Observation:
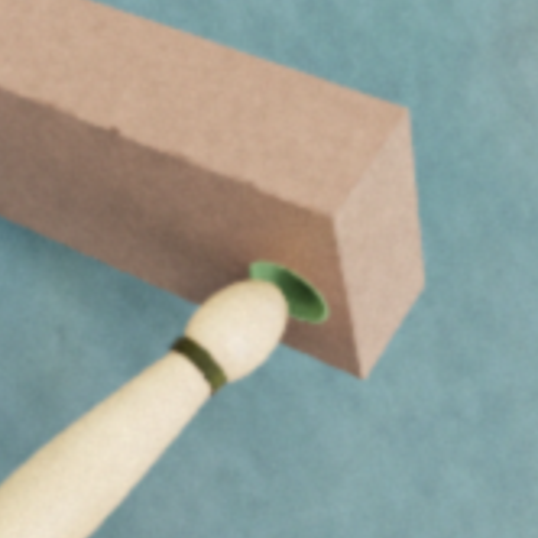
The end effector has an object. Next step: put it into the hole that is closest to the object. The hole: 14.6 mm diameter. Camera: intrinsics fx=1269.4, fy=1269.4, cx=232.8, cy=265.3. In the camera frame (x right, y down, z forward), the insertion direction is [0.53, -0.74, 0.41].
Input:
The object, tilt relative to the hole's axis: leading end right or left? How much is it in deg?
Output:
Right, 11 deg
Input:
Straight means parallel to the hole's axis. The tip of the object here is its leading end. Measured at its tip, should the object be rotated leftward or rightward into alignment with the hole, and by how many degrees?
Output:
Leftward, 11°
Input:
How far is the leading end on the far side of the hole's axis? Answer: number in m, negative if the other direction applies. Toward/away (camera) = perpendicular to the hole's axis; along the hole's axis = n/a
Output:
0.0006
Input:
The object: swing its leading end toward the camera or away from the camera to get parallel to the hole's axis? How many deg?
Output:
Away, 5 deg
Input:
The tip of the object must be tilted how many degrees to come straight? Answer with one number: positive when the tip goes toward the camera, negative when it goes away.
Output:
-5°
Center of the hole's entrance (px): [288, 292]
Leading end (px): [277, 290]
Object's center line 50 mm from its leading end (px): [62, 493]
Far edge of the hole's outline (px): [278, 306]
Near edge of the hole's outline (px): [298, 277]
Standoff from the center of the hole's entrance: 0.0006 m
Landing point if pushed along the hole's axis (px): [279, 288]
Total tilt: 13 deg
